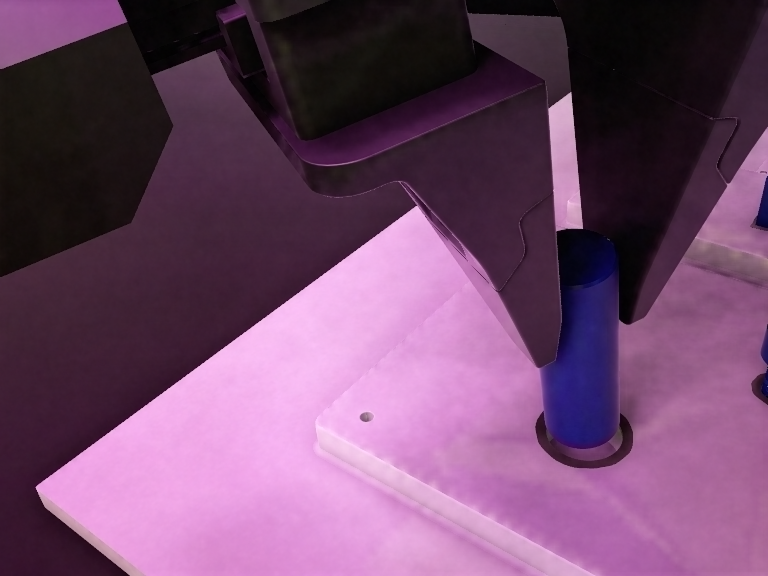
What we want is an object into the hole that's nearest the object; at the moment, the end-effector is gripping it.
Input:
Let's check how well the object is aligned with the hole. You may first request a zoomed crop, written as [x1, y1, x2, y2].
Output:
[318, 110, 768, 560]
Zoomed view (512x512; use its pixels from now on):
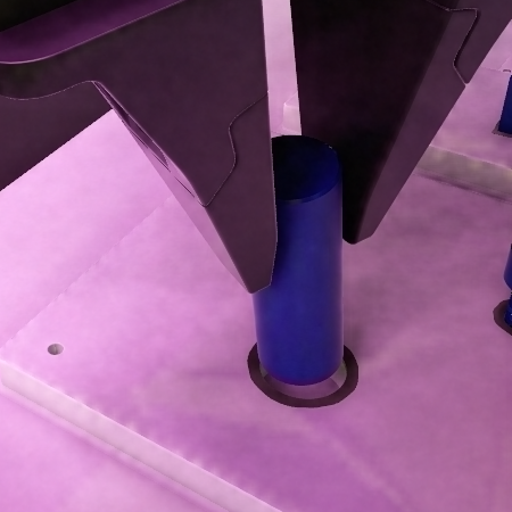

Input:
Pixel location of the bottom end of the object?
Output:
(300,352)

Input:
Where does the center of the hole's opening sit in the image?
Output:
(302,366)

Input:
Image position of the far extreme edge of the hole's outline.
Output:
(305,337)

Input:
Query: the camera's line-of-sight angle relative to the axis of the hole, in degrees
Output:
45°

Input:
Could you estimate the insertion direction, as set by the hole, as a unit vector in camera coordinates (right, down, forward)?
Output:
[0.07, 0.81, 0.58]

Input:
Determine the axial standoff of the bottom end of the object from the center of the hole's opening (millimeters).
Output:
7.1 mm

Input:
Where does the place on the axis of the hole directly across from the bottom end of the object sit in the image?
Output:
(305,341)

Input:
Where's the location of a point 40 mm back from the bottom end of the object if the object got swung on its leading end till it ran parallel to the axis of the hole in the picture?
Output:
(316,182)

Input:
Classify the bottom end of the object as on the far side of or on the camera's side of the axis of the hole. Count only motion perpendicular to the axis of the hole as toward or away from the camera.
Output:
Camera's side

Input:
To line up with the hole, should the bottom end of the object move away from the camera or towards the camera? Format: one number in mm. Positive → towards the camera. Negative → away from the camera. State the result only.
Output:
-3.2

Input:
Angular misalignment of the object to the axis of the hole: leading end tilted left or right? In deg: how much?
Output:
Right, 5°

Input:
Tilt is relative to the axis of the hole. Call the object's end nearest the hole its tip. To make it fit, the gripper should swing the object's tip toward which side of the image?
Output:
Left

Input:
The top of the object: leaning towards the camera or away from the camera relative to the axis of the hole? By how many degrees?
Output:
Towards, 10°

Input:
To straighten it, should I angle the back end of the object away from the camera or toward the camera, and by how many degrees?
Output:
Away from the camera, 10 degrees
